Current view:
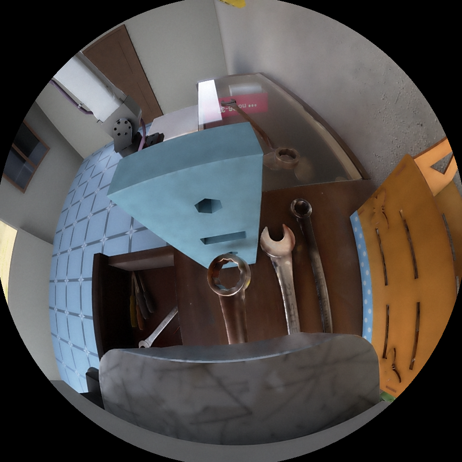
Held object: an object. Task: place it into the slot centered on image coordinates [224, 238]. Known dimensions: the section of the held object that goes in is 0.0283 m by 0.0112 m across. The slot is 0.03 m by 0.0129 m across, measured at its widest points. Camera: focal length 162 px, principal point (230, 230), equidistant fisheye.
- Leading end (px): (226, 255)
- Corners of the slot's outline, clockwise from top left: (199, 238), (246, 230), (246, 237), (204, 244)
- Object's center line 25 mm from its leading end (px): (230, 289)
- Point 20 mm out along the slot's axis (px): (227, 268)
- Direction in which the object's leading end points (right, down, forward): [-0.14, -0.91, 0.40]
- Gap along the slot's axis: 8 mm
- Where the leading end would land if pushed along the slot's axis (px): (224, 245)
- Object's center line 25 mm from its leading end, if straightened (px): (230, 289)

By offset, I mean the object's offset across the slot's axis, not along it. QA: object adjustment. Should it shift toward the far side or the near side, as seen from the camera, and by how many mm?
Near side, 15 mm

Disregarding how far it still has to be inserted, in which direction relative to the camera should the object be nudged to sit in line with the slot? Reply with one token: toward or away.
toward

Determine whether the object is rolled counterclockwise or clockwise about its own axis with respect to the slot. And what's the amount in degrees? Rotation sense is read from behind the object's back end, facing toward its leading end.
16 degrees counterclockwise
